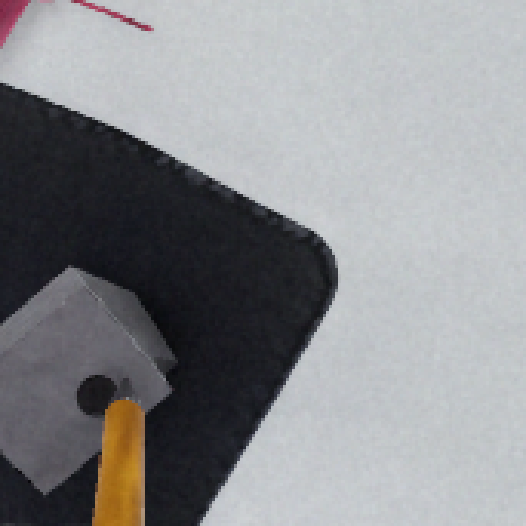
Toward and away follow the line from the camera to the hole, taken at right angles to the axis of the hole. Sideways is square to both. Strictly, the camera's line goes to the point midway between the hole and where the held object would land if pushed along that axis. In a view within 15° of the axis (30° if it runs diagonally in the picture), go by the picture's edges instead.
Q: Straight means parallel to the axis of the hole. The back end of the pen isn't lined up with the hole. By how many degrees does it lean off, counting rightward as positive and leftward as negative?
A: -14°

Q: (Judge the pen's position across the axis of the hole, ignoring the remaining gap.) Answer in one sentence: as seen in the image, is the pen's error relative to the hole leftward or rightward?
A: Its error is rightward.

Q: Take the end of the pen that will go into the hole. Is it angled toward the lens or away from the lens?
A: Toward the lens
